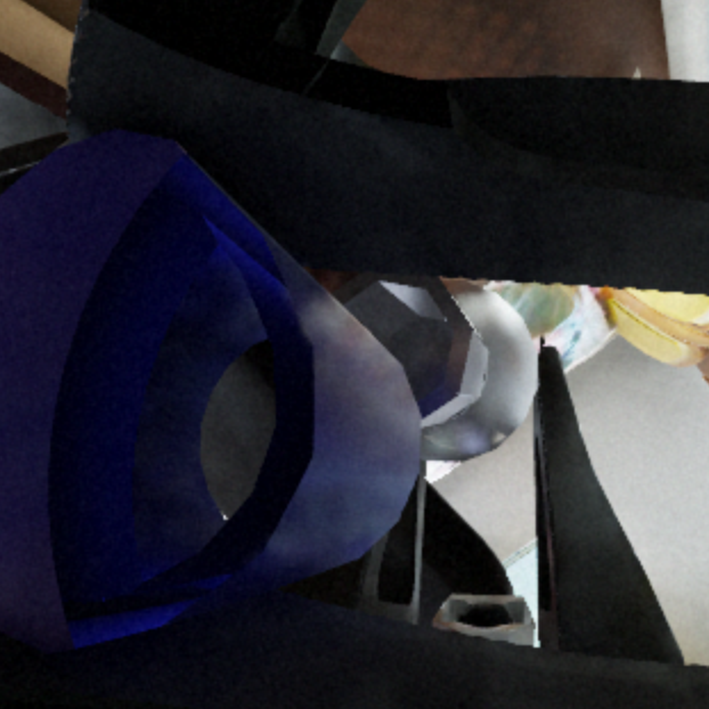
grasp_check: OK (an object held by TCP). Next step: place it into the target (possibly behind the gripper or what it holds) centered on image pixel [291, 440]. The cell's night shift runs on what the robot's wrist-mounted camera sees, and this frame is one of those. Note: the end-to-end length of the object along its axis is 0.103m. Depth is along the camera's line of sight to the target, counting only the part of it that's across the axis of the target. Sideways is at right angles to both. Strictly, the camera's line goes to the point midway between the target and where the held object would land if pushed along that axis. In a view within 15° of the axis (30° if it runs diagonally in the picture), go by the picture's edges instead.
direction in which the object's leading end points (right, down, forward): [-0.12, -0.07, -0.99]

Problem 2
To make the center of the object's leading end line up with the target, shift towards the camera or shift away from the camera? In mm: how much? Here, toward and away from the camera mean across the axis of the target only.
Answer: away, 0.4 mm

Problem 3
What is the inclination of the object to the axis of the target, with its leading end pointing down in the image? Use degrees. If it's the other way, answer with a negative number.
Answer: +8

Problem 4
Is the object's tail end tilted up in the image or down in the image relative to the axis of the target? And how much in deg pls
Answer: up, 8°
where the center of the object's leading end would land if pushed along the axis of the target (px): (360, 319)
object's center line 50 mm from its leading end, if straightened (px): (463, 419)
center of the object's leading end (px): (387, 345)
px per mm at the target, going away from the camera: 13.5

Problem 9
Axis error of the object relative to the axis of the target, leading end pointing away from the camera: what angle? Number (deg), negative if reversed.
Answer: -4

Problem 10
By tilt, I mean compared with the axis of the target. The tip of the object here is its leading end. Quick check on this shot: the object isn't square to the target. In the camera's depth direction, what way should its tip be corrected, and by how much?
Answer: Away from the camera, 4°
